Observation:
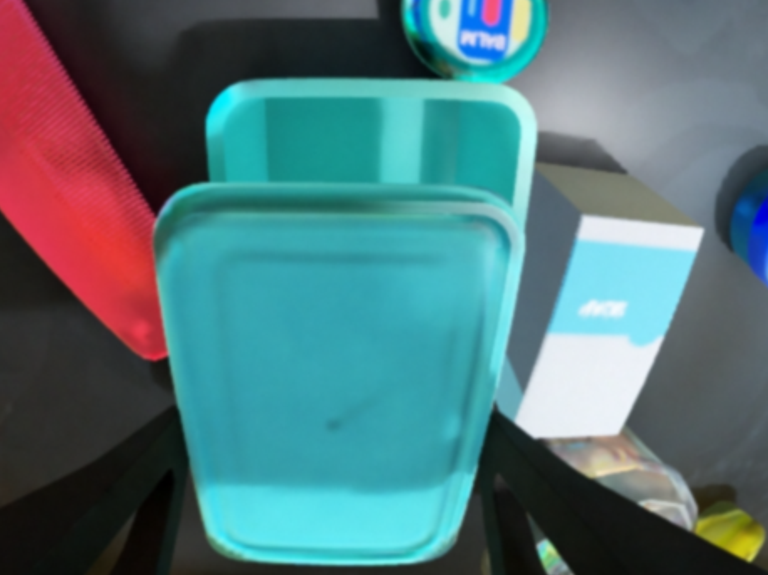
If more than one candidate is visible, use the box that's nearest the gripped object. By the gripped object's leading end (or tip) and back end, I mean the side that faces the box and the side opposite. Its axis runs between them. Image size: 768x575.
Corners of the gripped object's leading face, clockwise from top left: (151, 182), (525, 185), (448, 545), (212, 542)
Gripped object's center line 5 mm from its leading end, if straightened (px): (335, 430)
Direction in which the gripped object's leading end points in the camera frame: [0.03, -0.41, 0.91]
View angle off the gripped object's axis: 42°
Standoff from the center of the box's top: 14.7 mm
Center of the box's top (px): (368, 318)

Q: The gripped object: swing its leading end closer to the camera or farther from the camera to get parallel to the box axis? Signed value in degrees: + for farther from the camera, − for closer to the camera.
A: -1
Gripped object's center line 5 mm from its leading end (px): (335, 429)
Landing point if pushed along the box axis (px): (334, 374)
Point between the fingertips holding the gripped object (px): (335, 433)

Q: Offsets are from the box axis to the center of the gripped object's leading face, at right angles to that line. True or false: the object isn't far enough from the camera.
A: False

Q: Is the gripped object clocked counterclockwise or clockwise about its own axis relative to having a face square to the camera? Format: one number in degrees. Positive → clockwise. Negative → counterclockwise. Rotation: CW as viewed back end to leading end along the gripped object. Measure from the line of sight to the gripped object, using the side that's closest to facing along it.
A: 1
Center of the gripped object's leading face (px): (335, 414)
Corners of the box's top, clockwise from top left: (201, 80), (544, 86), (474, 469), (239, 471)

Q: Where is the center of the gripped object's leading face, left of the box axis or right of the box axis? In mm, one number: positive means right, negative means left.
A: -8.7
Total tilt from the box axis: 1°
